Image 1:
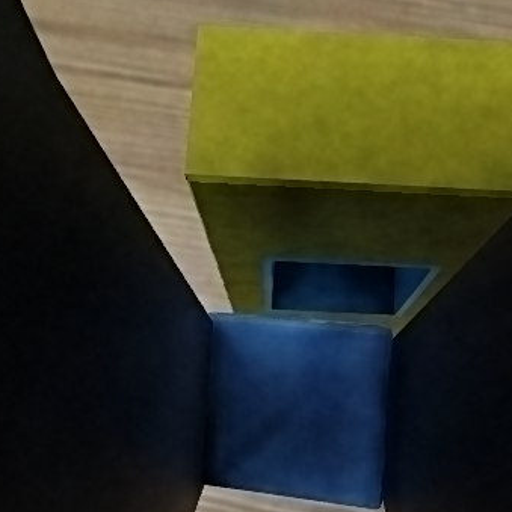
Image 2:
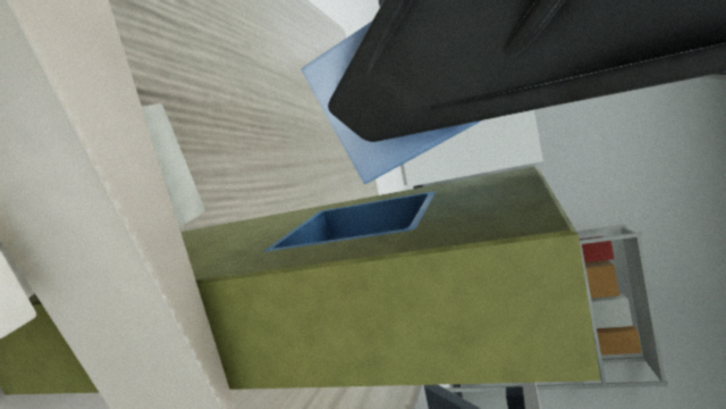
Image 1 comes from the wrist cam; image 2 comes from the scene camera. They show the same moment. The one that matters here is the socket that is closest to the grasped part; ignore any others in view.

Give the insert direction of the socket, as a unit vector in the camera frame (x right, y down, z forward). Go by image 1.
[0.05, -0.98, 0.18]
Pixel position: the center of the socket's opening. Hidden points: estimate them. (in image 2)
(357, 218)
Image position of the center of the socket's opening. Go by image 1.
(340, 291)
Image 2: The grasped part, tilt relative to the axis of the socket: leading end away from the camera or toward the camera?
Toward
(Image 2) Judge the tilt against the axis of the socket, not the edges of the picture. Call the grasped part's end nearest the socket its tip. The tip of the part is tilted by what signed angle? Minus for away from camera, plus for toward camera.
+6°
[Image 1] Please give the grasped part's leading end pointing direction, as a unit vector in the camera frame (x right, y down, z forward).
[0.07, -0.99, -0.10]
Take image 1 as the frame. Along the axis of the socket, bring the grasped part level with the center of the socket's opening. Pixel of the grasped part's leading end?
(309, 255)
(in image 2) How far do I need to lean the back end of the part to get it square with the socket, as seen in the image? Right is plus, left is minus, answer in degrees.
15°
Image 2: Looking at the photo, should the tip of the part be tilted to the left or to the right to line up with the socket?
To the left.
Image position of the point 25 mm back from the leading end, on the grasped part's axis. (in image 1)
(296, 454)
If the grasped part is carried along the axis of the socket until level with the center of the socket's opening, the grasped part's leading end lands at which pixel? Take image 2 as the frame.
(438, 197)
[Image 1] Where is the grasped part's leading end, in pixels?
(307, 318)
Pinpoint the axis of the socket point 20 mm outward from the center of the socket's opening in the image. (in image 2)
(336, 137)
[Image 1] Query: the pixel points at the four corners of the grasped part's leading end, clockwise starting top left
(200, 310), (394, 325), (388, 325), (247, 314)
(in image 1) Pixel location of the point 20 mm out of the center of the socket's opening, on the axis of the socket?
(337, 381)
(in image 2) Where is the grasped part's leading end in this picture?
(427, 149)
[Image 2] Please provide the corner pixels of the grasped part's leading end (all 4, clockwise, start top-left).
(362, 186), (380, 173), (480, 119), (496, 114)
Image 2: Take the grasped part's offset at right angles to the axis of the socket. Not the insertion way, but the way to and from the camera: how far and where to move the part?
2.5 mm closer to the camera
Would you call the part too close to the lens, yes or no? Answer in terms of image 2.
No
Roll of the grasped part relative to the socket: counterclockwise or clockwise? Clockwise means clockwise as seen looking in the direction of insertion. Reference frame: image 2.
Counterclockwise
